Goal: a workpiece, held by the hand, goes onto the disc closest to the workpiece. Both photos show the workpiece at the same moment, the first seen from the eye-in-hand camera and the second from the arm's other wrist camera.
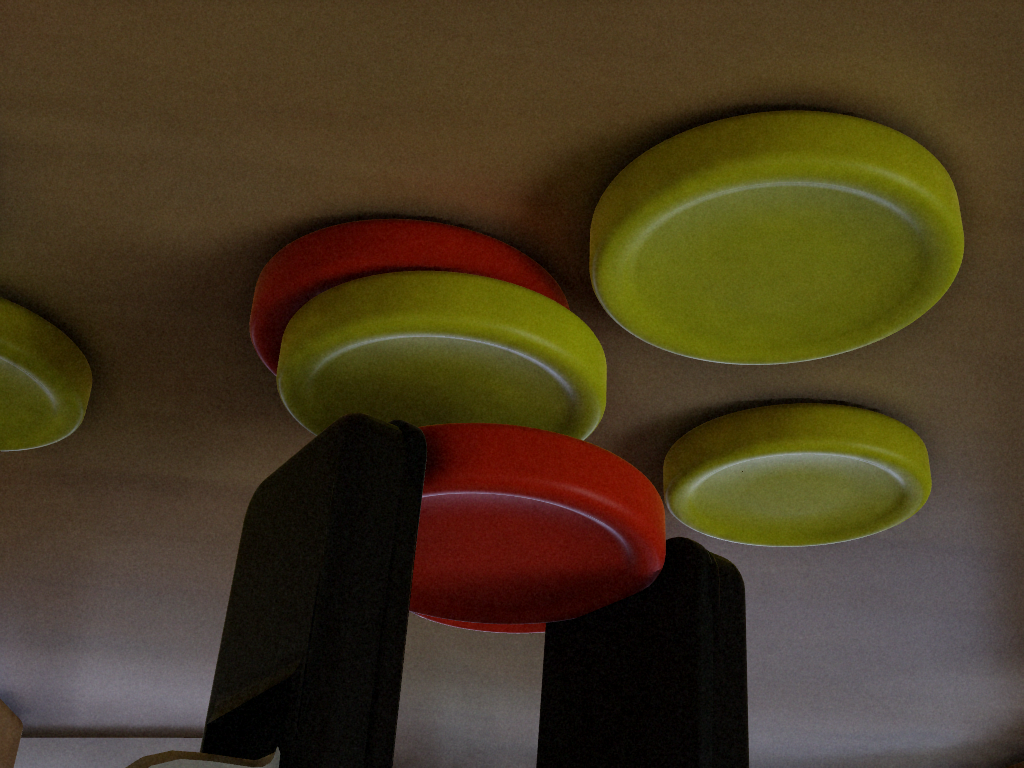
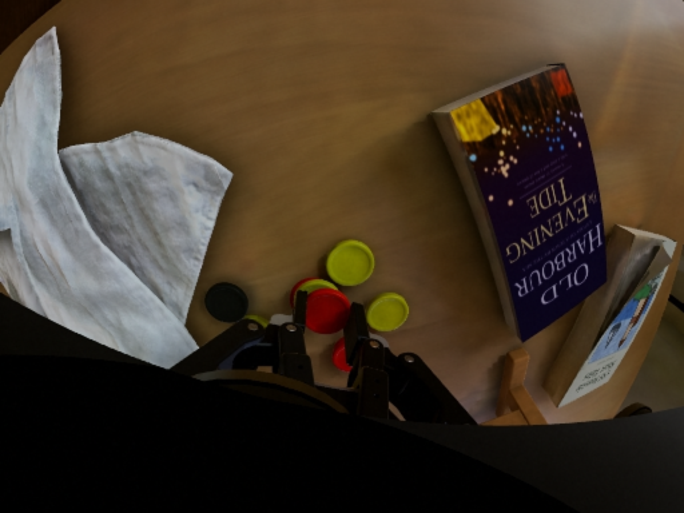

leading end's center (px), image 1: (491, 505)
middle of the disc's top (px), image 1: (441, 408)
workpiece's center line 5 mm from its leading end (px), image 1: (488, 555)
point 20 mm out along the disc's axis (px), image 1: (424, 608)
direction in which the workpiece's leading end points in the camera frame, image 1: [0.05, -0.84, 0.54]
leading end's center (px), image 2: (325, 309)
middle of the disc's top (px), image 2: (317, 303)
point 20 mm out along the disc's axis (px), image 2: (318, 321)
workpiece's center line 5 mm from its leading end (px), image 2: (325, 313)
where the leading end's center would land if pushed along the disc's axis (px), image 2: (325, 301)
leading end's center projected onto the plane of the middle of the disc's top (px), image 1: (497, 410)

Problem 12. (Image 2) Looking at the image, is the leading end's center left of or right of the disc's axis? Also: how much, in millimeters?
5.1 mm right

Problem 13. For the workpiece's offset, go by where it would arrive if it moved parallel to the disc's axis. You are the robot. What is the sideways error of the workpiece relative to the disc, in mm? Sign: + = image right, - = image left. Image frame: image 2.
+5.1 mm

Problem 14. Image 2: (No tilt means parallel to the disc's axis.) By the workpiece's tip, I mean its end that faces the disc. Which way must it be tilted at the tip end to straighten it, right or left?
left

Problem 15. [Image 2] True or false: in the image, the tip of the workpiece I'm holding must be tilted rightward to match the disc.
False

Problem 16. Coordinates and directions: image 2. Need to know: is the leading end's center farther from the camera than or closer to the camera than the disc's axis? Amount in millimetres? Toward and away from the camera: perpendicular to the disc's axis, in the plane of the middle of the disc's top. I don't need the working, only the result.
1.8 mm closer

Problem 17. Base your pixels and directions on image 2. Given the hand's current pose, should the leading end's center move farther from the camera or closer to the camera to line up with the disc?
farther

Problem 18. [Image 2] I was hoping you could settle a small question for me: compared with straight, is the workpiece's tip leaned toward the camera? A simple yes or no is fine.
No
